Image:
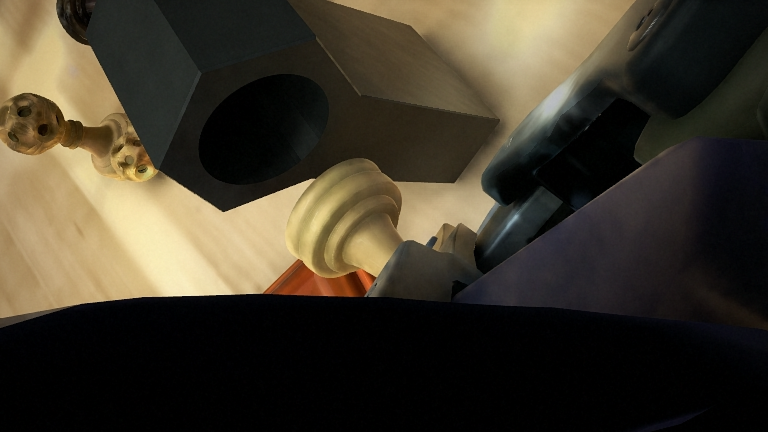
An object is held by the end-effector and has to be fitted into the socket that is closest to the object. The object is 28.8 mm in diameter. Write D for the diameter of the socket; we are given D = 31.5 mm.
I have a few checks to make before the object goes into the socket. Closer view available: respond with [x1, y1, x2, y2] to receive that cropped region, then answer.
[80, 10, 380, 310]
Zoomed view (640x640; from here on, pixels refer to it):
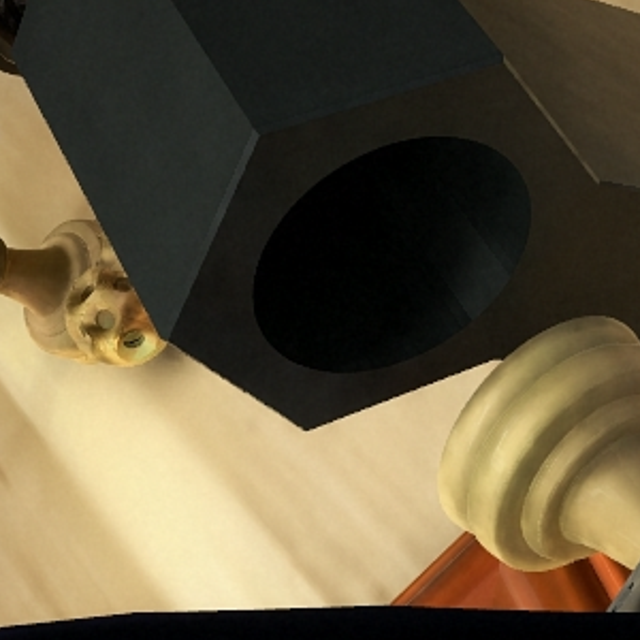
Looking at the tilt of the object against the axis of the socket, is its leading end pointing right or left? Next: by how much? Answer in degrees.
11° left
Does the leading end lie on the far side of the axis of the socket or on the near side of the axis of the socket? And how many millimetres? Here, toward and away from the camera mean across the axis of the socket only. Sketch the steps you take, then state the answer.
Leading end at (541, 424), socket at (397, 261)
Gap along the axis ≈ 14.7 mm
Pushed straight in, it lands at (480, 336)
Its miss has a component of 108.5 px to the far side
Scale that way ≈ 5.78 px/mm
Offset = 108.5 / 5.78 = 18.8 mm
So: 18.8 mm to the far side
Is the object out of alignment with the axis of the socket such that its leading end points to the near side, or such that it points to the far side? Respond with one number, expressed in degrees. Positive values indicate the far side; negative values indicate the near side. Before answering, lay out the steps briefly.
Leading end at (541, 424)
10 mm back along its center line: (600, 476)
If it were straight, that would be at (586, 489)
The difference has a component of 0.6 px to the near side
At about 4.64 px/mm, that's 0.6 / 4.64 = 0.1 mm
Its rear end leans asin(0.1 / 10) = 1° that way, so its leading end points to the far side
So: 1
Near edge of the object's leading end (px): (498, 359)
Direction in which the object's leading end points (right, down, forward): [-0.66, -0.57, 0.49]
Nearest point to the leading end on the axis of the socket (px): (461, 355)
